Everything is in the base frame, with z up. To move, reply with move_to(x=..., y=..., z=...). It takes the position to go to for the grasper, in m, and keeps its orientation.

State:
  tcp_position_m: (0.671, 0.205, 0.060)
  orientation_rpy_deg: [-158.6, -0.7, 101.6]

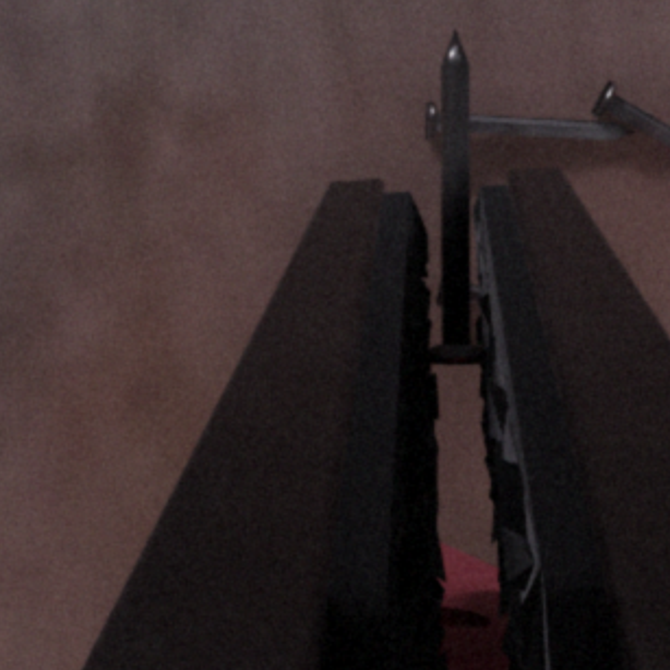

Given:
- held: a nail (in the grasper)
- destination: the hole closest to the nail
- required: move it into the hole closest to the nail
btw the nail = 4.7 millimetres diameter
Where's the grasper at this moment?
(0.671, 0.205, 0.060)
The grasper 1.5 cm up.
move_to(x=0.671, y=0.205, z=0.075)
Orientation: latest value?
[-158.6, -0.7, 101.6]
